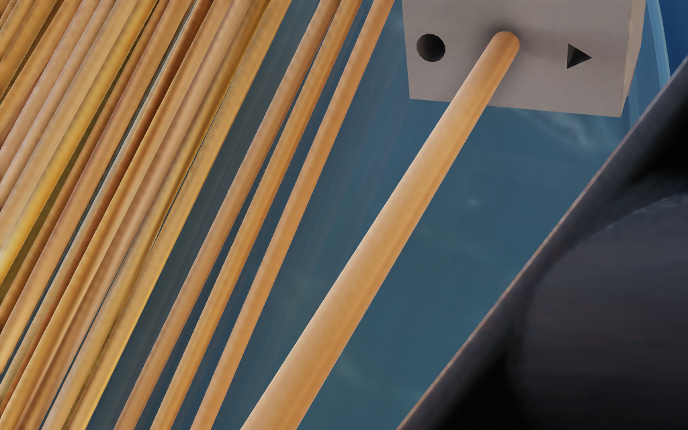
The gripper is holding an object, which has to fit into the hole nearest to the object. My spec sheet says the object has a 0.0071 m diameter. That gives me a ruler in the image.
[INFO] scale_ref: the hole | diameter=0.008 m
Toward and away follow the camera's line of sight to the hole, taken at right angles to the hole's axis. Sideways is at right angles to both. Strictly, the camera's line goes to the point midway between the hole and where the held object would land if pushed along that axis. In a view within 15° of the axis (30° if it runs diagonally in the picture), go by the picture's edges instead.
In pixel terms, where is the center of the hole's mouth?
(500, 52)
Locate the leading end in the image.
(505, 43)
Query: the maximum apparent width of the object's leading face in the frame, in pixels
29
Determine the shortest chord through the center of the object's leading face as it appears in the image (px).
26
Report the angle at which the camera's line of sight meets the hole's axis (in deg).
28
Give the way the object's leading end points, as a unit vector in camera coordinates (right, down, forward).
[0.41, -0.58, 0.70]
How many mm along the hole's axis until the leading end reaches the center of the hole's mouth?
2.7 mm
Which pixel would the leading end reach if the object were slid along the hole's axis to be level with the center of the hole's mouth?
(508, 39)
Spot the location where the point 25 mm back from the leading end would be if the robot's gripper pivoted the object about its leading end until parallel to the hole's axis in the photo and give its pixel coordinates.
(478, 90)
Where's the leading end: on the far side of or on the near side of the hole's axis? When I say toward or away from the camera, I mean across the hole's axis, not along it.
Near side
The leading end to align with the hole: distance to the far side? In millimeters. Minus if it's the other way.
4.2
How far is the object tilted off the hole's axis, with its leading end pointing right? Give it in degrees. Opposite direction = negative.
0
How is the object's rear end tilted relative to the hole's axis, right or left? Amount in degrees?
0°
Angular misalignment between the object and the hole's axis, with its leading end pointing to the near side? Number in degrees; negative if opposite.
1
